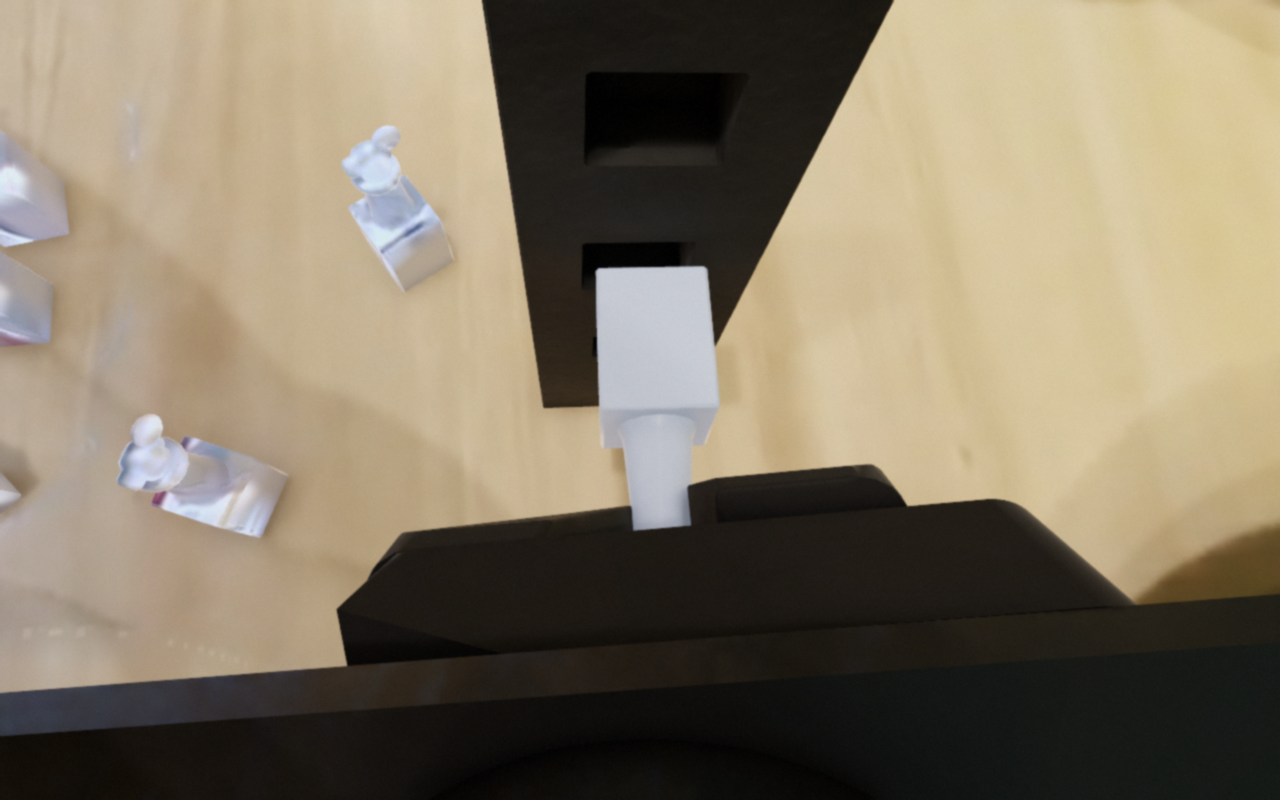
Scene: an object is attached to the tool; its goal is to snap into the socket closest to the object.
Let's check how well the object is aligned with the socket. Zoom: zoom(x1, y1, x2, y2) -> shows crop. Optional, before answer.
zoom(420, 150, 860, 590)
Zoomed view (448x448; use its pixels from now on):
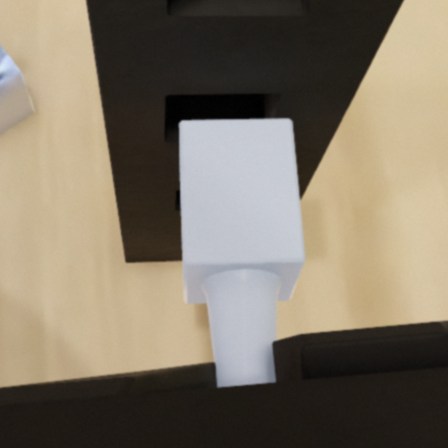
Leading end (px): (232, 146)
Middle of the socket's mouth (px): (219, 119)
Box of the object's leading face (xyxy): [178, 116, 292, 173]
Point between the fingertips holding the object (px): (247, 383)
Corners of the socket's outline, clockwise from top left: (165, 94), (281, 93), (266, 140), (164, 142)
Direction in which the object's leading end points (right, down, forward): [-0.05, -0.92, 0.39]
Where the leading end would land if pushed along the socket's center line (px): (230, 115)
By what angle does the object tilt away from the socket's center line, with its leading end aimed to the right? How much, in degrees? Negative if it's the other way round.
0
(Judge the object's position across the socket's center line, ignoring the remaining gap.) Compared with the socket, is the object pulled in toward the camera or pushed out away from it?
Pulled in
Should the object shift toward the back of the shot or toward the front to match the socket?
Toward the back
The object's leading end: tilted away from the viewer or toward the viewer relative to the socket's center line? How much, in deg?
7° away
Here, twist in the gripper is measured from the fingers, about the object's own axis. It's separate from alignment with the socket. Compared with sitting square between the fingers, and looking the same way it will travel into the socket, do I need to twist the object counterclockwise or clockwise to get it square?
counterclockwise
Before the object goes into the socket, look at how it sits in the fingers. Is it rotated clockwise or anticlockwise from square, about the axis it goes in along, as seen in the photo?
It's rotated clockwise from square.
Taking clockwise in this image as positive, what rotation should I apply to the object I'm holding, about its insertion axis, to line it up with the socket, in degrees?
+2°
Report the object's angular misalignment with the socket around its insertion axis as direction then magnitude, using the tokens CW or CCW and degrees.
CCW 2
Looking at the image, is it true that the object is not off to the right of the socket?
No
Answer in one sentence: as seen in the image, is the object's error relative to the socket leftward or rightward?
Its error is rightward.
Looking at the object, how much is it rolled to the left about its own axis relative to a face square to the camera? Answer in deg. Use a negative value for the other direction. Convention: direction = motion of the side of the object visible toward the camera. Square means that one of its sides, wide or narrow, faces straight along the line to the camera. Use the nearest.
-5
